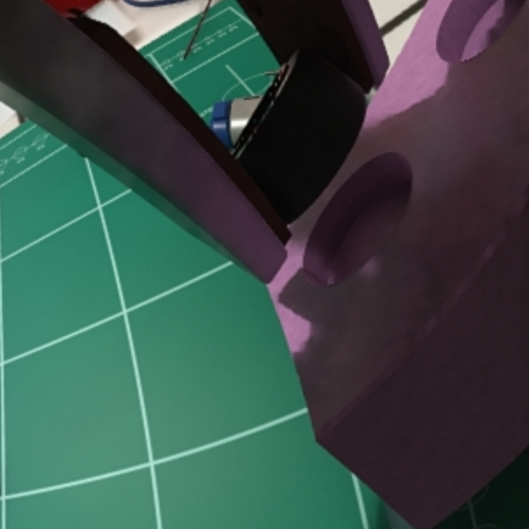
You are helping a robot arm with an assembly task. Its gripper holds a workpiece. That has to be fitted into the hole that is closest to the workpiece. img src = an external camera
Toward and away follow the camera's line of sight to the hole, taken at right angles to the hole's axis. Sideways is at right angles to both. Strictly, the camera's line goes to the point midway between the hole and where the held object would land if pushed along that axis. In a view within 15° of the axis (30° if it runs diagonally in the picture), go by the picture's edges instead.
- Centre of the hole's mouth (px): x=354, y=216
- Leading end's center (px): x=321, y=161
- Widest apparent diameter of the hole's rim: 158 px
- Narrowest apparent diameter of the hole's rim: 70 px
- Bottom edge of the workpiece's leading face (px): x=274, y=227
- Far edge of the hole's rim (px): x=334, y=194
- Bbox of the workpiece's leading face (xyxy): [274, 91, 370, 230]
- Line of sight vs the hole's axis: 65°
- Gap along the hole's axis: 12.6 mm
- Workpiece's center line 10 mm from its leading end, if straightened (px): x=268, y=116
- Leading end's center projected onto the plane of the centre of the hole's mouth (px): x=377, y=216

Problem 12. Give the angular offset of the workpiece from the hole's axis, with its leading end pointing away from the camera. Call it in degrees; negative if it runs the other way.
-6

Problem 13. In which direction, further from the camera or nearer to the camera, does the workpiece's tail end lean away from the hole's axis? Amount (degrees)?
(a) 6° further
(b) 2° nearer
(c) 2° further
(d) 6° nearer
a

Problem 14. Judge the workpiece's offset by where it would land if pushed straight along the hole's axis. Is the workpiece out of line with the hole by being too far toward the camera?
Yes

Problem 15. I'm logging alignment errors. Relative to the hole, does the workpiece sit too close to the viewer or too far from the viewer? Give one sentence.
It sits too close to the viewer.
